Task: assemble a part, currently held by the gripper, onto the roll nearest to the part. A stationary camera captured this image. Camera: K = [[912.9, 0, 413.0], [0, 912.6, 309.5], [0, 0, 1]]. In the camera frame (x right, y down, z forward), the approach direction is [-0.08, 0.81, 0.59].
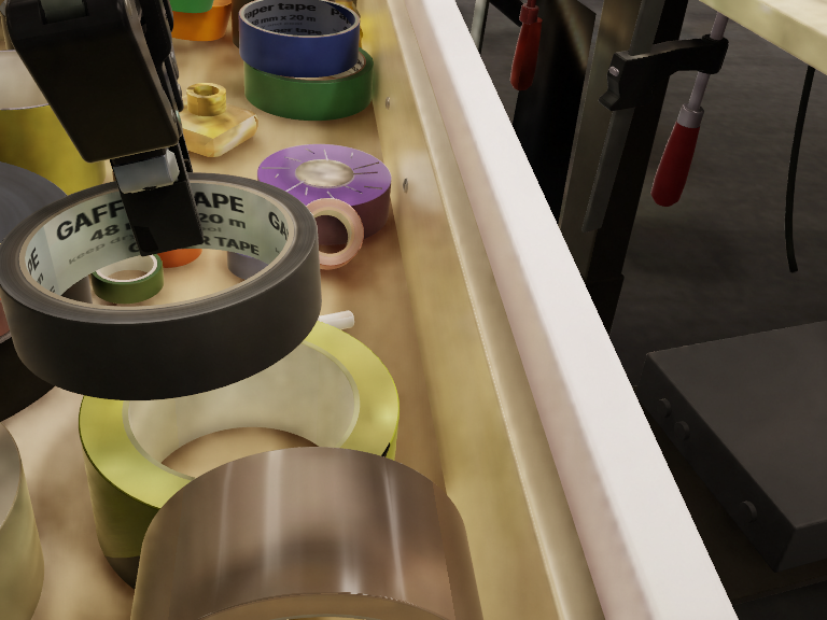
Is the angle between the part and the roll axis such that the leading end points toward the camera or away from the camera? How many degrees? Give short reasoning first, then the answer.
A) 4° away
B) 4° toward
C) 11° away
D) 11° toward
If it were straight, the part would be seen about 54° from end-on
It's seen about 58° from end-on
Its back end leans 58 - 54 = 4° away from the camera, so its leading end points toward the camera
So: B

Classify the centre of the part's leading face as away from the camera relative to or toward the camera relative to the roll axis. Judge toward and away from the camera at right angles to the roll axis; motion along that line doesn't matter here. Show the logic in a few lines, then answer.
Leading end at (172, 308), roll at (243, 400)
Gap along the axis ≈ 43.5 mm
Pushed straight on, it lands at (182, 412)
Its miss has a component of 6.5 px toward the camera
Scale that way ≈ 1.96 px/mm
Offset = 6.5 / 1.96 = 3.3 mm
So: toward

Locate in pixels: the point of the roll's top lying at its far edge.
(233, 308)

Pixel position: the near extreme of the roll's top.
(257, 520)

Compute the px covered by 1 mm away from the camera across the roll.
1.9

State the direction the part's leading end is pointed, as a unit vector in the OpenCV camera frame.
[0.00, 0.84, 0.55]

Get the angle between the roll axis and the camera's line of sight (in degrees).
48

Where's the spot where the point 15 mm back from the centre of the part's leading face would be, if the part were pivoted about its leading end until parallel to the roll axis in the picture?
(168, 267)

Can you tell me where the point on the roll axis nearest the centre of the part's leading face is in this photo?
(239, 297)
